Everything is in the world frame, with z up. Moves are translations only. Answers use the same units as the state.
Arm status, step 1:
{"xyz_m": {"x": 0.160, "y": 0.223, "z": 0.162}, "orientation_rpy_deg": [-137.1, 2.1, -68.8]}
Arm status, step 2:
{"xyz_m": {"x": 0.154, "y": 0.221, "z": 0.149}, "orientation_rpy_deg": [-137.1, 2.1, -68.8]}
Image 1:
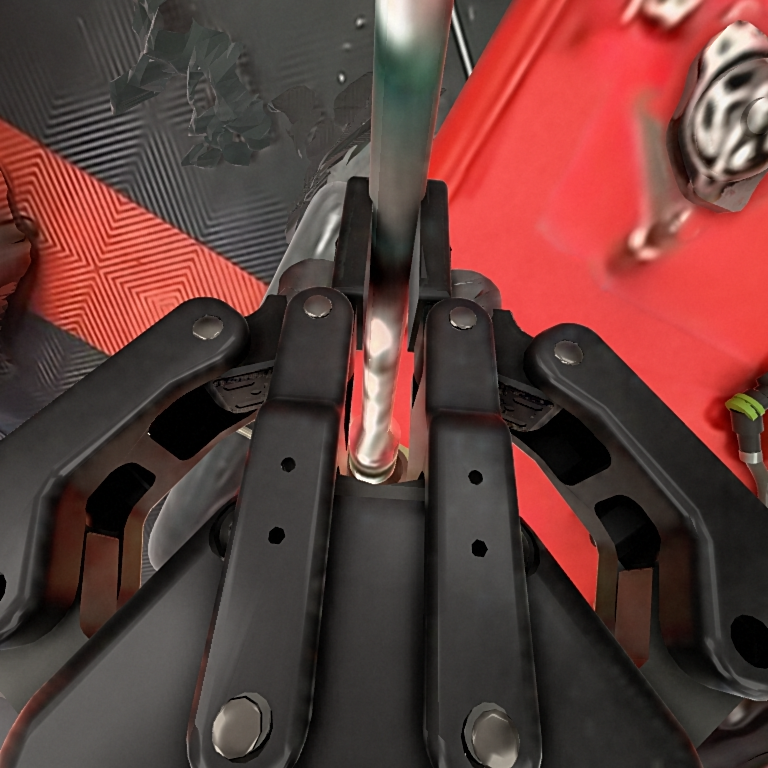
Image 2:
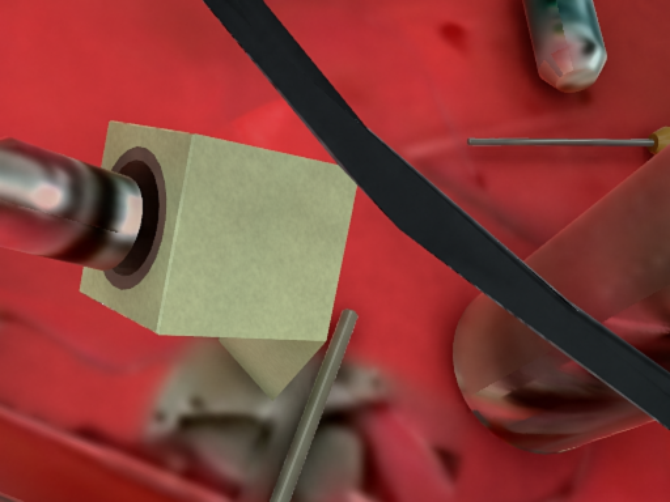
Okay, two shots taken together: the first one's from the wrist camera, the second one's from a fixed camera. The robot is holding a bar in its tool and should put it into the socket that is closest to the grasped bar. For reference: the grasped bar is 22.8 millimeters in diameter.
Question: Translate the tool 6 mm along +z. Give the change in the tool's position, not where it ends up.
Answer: {"x": 0.000, "y": 0.000, "z": 0.006}
